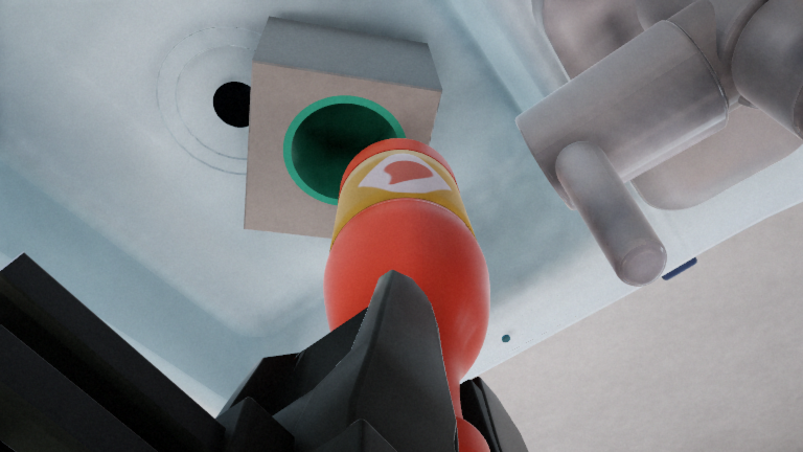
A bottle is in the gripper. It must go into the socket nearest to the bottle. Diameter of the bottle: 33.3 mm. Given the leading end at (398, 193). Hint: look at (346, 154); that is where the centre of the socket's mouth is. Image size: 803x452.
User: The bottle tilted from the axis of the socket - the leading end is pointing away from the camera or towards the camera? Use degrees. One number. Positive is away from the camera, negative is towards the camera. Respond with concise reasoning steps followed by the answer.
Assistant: If it were straight, the bottle would be seen about 32° from end-on
It's seen about 20° from end-on
Its back end leans 32 - 20 = 12° towards the camera, so its leading end points away from the camera
Answer: 12

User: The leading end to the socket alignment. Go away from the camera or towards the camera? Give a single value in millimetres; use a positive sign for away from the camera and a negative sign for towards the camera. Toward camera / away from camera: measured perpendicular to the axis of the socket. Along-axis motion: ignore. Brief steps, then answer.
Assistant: Leading end at (398, 193), socket at (346, 154)
Gap along the axis ≈ 21.6 mm
Pushed straight in, it lands at (393, 157)
Its miss has a component of 5.3 px away from the camera
Scale that way ≈ 2.82 px/mm
Offset = 5.3 / 2.82 = 1.9 mm
Answer: -1.9

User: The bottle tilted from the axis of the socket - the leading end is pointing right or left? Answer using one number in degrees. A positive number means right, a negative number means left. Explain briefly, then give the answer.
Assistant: Leading end at (398, 193)
30 mm back along its center line: (402, 236)
If it were straight, that would be at (406, 258)
The difference has a component of 3.8 px left
At about 4.13 px/mm, that's 3.8 / 4.13 = 0.9 mm
Its back end leans asin(0.9 / 30) = 2° that way, so its leading end points right
Answer: 2
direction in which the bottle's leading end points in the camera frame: [-0.03, -0.39, 0.92]
